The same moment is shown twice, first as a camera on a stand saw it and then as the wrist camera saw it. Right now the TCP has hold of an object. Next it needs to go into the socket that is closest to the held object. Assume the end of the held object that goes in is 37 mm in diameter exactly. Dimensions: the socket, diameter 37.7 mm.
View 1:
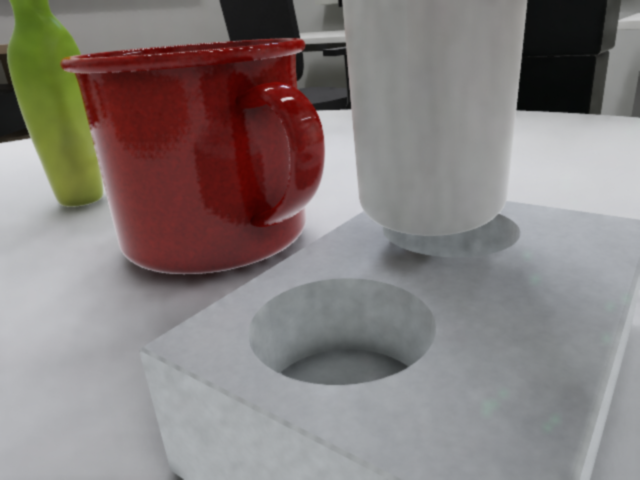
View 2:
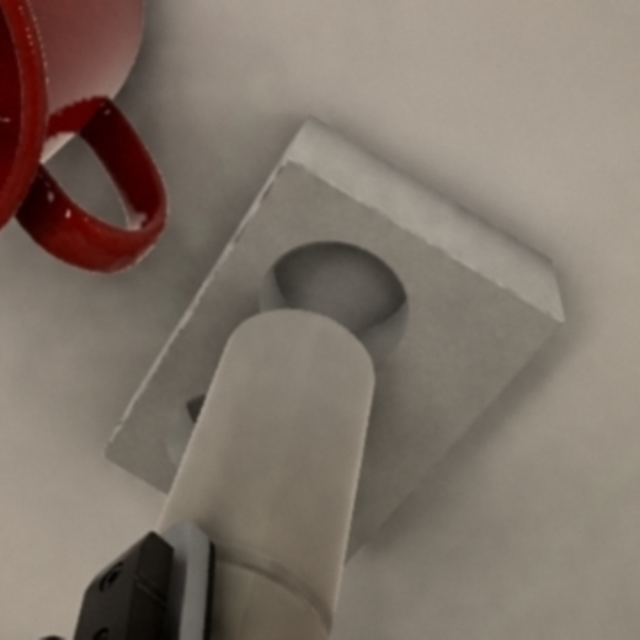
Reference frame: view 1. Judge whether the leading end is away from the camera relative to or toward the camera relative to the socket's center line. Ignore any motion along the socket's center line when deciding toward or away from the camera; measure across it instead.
Toward
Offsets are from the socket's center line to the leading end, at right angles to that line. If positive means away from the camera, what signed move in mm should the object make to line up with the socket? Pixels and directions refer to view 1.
+10.1 mm
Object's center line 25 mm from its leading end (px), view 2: [279, 438]
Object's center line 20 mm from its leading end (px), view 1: [431, 128]
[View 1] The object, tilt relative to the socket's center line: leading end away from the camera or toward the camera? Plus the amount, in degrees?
Away, 9°
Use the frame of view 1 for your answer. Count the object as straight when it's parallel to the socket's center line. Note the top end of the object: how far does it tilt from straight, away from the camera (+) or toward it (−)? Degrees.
-9°
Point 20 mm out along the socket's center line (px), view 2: [321, 351]
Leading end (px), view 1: [430, 201]
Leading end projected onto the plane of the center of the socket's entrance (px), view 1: [430, 242]
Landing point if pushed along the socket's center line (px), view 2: [307, 338]
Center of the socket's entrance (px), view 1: [449, 228]
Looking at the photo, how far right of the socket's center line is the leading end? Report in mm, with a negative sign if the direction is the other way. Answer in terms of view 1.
-5.1
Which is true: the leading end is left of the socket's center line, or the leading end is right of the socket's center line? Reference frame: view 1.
Left
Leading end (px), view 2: [300, 362]
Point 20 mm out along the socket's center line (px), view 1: [452, 159]
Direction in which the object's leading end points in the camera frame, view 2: [0.25, -0.54, 0.80]
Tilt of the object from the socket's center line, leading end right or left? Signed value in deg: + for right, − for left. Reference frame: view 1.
1
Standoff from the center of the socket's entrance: 11.6 mm
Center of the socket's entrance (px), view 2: [332, 308]
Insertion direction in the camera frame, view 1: [0.07, 0.91, 0.40]
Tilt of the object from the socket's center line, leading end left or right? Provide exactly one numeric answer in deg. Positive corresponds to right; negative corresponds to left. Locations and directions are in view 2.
0
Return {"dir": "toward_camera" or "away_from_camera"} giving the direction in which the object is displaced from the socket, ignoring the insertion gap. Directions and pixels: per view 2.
{"dir": "away_from_camera"}
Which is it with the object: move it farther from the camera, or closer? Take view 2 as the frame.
Move it closer to the camera, 10.5 mm.
